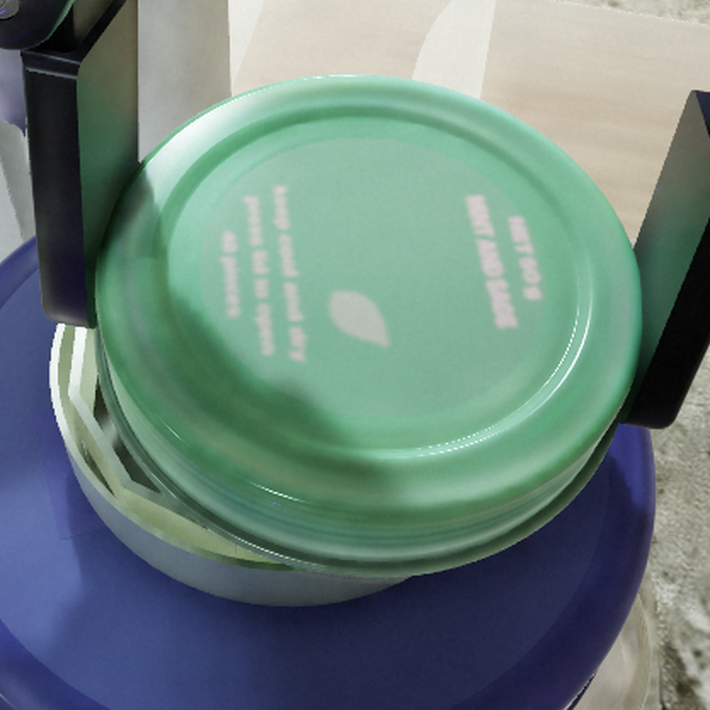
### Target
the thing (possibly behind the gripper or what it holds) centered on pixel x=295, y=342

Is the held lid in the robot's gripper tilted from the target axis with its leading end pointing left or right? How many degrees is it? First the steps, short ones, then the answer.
Leading end at (364, 325)
10 mm back along its center line: (372, 282)
If it were straight, that would be at (371, 278)
The difference has a component of 1.5 px right
At about 7.72 px/mm, that's 1.5 / 7.72 = 0.2 mm
Its top leans asin(0.2 / 10) = 1° that way, so its leading end points left
=> Left, 1°
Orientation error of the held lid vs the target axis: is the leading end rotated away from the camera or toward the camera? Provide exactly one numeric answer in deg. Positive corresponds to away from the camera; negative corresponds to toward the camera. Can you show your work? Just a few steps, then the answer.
If it were straight, the held lid would be seen about 38° from end-on
It's seen about 34° from end-on
Its top leans 38 - 34 = 4° toward the camera, so its leading end points away from the camera
=> 4
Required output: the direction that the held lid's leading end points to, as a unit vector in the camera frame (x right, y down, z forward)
[-0.08, 0.53, 0.85]
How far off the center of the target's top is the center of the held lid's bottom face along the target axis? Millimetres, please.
4.9 mm
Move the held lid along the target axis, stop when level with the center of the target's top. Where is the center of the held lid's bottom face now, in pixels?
(362, 346)
